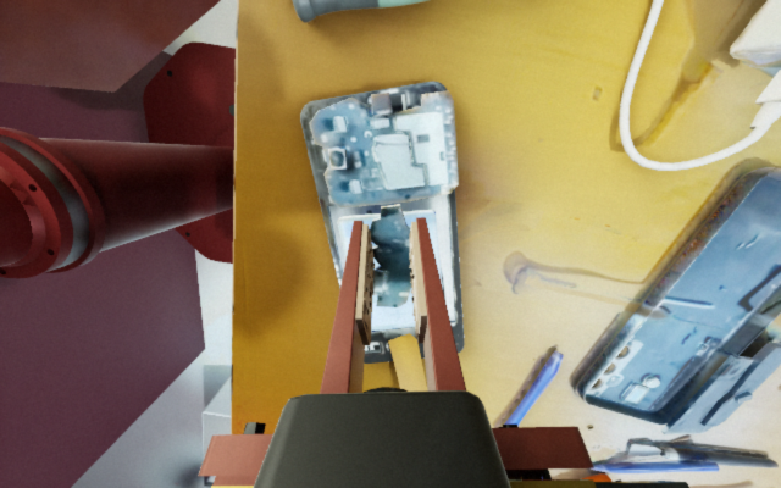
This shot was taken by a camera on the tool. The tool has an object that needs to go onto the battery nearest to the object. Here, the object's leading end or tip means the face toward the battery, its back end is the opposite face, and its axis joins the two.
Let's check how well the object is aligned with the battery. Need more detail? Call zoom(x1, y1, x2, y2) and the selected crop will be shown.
zoom(200, 30, 550, 380)
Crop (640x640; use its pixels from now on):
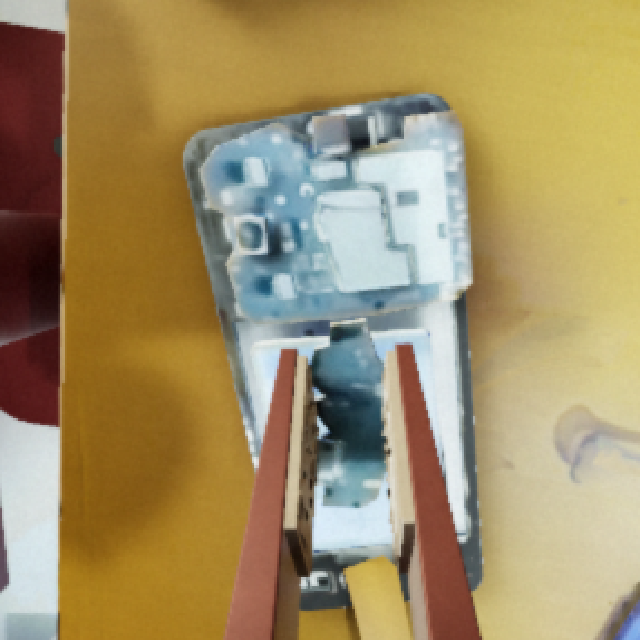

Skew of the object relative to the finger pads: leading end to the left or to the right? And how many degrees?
Unclear from this view: somewhere between 26° left and 5° right. A closer look or another angle would help.

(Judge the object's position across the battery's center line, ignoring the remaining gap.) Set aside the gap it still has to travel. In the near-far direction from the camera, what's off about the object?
It's too near the camera.

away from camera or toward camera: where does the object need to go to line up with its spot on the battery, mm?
away from camera, 23 mm

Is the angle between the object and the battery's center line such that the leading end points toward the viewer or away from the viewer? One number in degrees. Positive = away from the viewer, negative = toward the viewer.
-1
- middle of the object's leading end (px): (354, 418)
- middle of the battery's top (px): (356, 448)
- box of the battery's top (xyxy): [247, 319, 450, 556]
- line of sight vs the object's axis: 24°
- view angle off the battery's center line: 26°
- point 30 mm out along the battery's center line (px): (356, 500)
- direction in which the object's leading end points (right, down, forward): [0.01, -0.35, 0.94]
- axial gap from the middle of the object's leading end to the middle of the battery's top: 29 mm
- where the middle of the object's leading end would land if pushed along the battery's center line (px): (354, 381)
